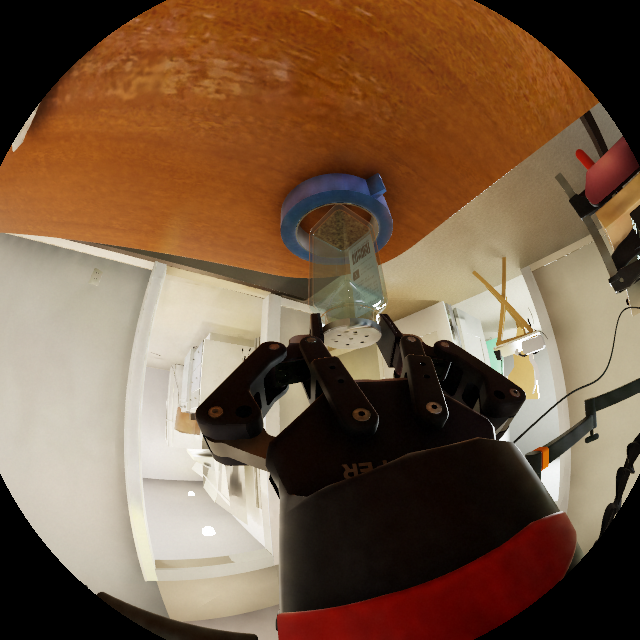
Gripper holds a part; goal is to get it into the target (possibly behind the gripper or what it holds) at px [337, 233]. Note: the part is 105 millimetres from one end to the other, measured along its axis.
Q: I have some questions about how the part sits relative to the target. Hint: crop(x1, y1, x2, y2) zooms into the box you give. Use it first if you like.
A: crop(150, 80, 480, 410)
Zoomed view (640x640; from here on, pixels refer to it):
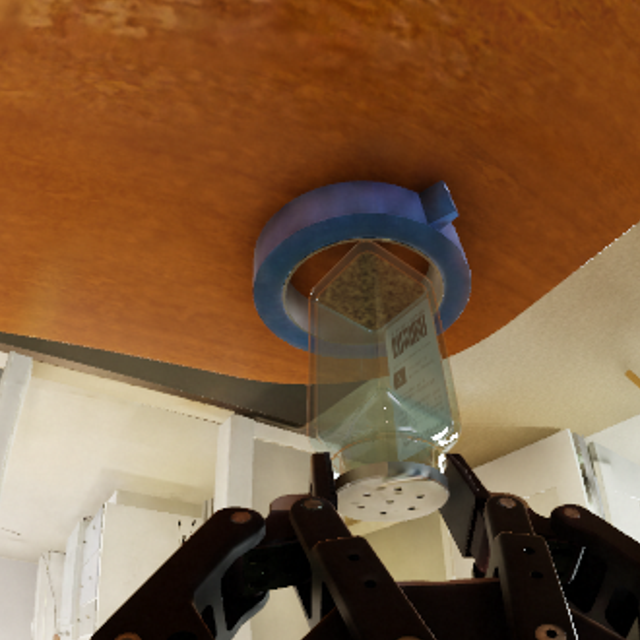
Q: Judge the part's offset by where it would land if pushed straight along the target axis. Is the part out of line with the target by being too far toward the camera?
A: Yes
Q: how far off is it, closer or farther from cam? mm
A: closer, 17.2 mm
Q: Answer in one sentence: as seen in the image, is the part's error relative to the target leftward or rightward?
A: Its error is rightward.
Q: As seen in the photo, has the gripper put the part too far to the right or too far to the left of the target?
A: It has put it too far to the right.
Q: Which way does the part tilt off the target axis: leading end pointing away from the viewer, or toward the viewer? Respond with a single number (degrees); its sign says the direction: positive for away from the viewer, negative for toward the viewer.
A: +5
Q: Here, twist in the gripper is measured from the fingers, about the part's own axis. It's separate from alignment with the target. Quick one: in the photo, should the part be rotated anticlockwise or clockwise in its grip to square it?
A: It should be rotated anticlockwise in its grip.
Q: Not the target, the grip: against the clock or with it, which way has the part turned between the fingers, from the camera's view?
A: with
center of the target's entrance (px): (363, 298)
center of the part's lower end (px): (370, 285)
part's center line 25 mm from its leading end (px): (374, 324)
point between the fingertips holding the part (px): (384, 473)
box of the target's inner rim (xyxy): [285, 240, 440, 344]
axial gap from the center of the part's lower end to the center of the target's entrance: 8.4 mm
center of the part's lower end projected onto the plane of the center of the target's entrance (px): (368, 273)
